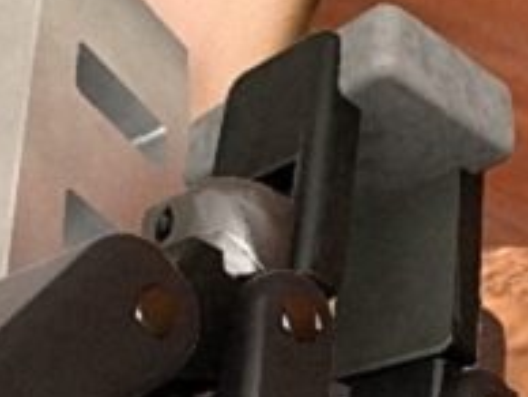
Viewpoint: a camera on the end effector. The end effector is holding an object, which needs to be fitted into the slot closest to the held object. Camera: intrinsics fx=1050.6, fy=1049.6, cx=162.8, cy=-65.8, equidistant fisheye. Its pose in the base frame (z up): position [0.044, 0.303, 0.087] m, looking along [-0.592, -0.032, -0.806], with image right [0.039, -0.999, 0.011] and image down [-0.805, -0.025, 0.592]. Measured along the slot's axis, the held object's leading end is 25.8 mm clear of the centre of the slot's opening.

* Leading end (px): (247, 191)
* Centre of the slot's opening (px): (118, 262)
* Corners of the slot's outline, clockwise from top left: (66, 184), (168, 272), (168, 335), (61, 249)
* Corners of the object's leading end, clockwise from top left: (184, 122), (311, 194), (307, 256), (174, 187)
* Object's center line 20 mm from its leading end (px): (340, 142)
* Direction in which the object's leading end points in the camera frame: [-0.61, 0.50, 0.61]
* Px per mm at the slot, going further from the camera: 2.9
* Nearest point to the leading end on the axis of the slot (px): (254, 206)
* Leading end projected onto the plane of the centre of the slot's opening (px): (112, 247)

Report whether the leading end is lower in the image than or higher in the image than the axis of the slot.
Higher

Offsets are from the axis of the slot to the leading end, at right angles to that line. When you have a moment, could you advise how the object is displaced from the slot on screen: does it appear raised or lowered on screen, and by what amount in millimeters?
Raised, 2.6 mm

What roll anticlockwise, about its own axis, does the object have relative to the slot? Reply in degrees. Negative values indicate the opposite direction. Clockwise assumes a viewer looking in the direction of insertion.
+1

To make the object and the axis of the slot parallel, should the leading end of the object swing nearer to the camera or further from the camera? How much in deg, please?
20° nearer

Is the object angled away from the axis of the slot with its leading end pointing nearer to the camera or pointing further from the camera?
Further

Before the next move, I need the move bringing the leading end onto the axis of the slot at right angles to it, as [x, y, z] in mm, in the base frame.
[-1.5, -1.1, 1.8]

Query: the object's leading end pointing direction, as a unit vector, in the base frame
[-0.79, 0.58, -0.20]
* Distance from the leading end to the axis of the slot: 2.6 mm
